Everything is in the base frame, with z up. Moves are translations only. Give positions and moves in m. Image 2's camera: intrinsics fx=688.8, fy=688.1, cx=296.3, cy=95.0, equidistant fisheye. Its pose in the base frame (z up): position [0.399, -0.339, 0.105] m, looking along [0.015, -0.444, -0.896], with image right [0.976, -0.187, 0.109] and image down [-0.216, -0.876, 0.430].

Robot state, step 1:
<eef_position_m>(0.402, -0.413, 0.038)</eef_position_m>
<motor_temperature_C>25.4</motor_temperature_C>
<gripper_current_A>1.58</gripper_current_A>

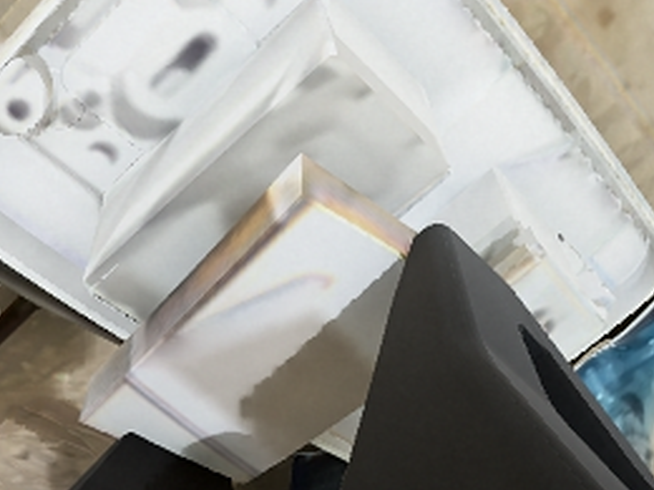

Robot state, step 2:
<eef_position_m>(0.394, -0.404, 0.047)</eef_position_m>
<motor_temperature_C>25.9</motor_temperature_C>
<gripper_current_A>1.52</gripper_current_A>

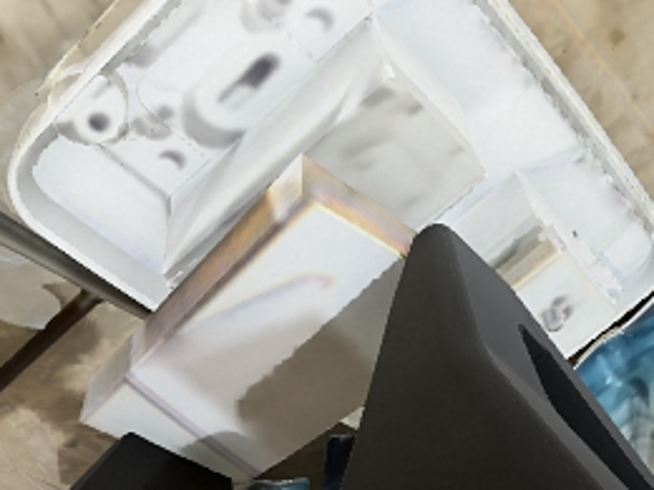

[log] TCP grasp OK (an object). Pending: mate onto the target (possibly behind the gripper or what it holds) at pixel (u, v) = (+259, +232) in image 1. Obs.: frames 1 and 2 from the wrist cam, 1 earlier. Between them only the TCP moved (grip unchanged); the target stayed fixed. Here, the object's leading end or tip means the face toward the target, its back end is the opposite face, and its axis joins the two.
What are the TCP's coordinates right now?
(0.394, -0.404, 0.047)
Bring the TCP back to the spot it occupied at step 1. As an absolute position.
(0.402, -0.413, 0.038)
